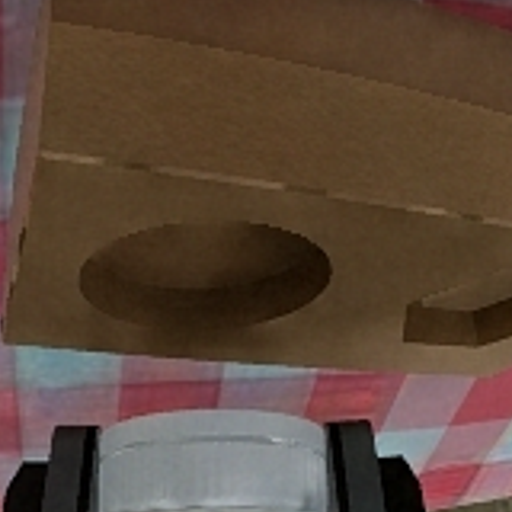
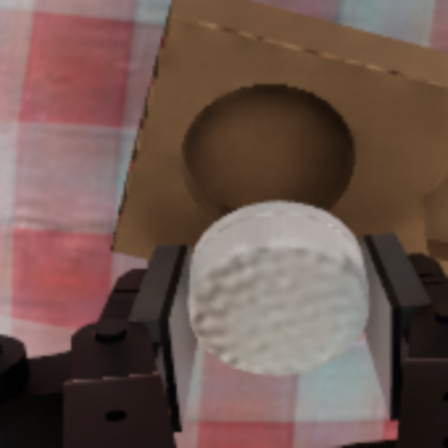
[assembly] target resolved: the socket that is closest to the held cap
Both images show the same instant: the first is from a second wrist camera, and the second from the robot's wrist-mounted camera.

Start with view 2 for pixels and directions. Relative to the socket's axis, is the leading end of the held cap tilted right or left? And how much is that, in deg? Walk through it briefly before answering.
Leading end at [277, 272]
10 mm back along its center line: [279, 304]
If it were straight, that would be at [280, 305]
The difference has a component of 1.0 px left
At about 5.15 px/mm, that's 1.0 / 5.15 = 0.2 mm
Its tail end leans asin(0.2 / 10) = 1° that way, so its leading end points right
=> Right, 1°
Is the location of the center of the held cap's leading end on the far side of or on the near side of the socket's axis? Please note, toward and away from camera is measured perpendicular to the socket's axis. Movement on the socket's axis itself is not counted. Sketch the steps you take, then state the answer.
View 2: leading end at [277, 272], socket at [268, 162]
View 1: leading end at [212, 441], socket at [205, 284]
Let g be the gap along the axis, d the offset away from view 2's camera, and s the offset to the right in view 2
s ≈ 0.0 mm
In view 2 it looks 22.9 mm out along the axis: 0.53 g + 0.85 d = 22.9
In view 1 it looks 24.9 mm out along the axis: 0.91 g + 0.42 d - 0.01 s = 24.9
Solving: g = 21.0 mm, d = 13.9 mm
=> Far side
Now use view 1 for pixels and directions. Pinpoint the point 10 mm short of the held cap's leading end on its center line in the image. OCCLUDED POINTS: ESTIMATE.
[212, 502]
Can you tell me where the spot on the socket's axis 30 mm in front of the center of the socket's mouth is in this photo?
[211, 482]
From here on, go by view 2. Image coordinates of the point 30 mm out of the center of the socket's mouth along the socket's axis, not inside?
[275, 246]
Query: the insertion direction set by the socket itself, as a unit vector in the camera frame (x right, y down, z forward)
[-0.04, -0.37, 0.93]
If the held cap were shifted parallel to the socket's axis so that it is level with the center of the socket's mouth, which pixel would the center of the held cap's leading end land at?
[272, 214]
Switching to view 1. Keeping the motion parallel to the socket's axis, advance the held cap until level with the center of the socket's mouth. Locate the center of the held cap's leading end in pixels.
[208, 319]
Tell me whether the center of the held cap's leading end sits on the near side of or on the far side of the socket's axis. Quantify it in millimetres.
Far side, 14.0 mm
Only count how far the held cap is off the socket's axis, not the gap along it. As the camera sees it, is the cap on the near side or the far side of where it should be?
the far side
